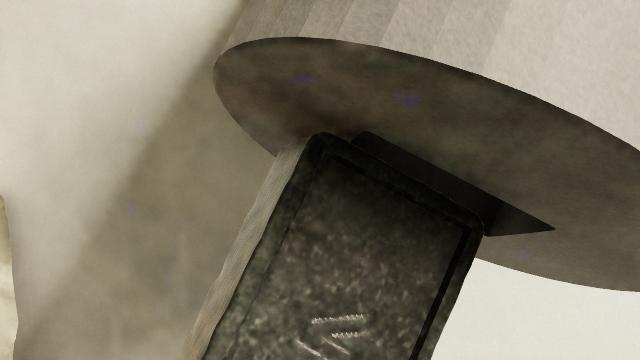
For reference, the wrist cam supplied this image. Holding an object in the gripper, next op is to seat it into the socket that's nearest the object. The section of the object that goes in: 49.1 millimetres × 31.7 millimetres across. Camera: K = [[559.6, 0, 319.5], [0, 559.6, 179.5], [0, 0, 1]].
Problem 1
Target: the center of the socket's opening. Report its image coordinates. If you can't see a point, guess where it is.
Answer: (434, 190)

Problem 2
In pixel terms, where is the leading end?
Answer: (382, 175)

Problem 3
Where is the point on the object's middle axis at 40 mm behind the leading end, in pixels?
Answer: (315, 321)

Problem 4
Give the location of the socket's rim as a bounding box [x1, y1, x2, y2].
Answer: [331, 129, 559, 237]

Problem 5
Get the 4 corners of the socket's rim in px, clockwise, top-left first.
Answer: (331, 157), (365, 129), (559, 230), (487, 237)

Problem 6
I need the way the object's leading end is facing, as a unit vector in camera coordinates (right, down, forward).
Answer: [0.43, -0.89, 0.15]

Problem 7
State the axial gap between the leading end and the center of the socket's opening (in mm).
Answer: 1.8 mm

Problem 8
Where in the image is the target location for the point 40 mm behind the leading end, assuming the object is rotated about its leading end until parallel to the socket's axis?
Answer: (317, 323)

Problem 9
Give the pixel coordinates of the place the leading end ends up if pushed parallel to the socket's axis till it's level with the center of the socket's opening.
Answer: (384, 169)

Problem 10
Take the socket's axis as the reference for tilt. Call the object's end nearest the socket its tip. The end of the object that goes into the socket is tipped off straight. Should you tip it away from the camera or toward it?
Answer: away

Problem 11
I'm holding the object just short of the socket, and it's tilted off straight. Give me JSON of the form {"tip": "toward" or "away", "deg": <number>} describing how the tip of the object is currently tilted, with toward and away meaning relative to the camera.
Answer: {"tip": "toward", "deg": 4}

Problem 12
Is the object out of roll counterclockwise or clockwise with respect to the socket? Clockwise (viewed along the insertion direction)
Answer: clockwise

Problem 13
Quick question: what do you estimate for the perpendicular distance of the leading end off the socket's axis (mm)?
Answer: 13.6 mm
